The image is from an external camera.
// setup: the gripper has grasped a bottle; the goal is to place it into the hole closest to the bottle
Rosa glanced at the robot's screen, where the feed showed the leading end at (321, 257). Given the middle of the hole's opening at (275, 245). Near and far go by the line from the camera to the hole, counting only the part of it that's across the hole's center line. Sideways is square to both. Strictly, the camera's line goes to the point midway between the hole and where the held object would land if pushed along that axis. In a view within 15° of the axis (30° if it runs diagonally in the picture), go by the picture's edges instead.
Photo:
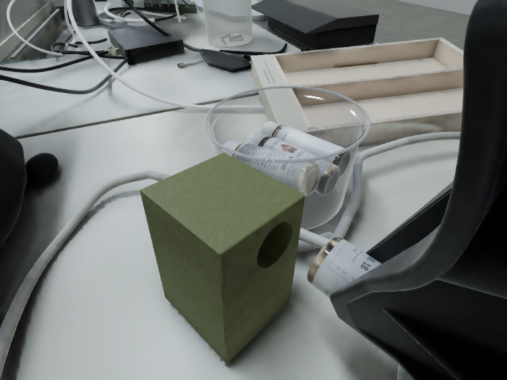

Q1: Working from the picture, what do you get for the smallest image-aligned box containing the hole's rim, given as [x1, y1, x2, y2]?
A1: [257, 221, 292, 268]

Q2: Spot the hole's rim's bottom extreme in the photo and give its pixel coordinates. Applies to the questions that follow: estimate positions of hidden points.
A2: (260, 268)

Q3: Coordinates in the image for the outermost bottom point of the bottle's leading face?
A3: (306, 279)

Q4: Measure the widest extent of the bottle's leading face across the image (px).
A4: 54 px

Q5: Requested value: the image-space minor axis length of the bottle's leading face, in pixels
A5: 11 px

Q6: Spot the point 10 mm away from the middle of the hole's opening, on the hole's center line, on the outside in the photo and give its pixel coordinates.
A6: (292, 256)

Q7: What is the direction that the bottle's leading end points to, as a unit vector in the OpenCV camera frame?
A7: [-0.73, -0.49, 0.47]

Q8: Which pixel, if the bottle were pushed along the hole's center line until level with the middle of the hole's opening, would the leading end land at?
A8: (286, 234)

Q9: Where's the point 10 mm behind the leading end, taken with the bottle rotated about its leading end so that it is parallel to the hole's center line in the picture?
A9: (341, 270)

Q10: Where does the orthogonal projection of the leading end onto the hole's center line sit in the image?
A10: (311, 269)

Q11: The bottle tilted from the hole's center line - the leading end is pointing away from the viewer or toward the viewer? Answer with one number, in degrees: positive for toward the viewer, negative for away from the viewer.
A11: 6

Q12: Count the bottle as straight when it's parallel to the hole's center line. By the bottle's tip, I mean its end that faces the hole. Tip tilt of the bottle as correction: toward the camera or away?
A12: As correction, the tip should be tilted 6° away from the camera.

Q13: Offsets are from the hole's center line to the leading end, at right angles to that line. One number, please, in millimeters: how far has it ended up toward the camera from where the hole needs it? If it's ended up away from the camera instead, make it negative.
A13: -3.4 mm

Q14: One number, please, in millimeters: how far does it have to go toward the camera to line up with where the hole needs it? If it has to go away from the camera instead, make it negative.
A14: +3.4 mm

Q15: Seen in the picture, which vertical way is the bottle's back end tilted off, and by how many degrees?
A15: Down, 3°
